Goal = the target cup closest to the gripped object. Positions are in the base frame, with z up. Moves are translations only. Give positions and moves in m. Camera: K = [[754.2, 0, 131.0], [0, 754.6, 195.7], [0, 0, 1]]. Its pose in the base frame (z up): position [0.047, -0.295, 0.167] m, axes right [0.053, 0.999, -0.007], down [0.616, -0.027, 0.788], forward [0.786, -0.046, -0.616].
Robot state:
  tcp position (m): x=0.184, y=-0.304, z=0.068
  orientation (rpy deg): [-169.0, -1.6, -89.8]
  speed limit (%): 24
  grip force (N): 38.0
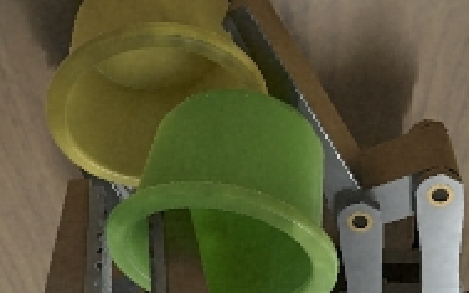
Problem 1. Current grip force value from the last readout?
38.0 N

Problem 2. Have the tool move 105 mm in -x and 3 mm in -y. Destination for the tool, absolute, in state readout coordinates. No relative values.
x=0.079, y=-0.307, z=0.068
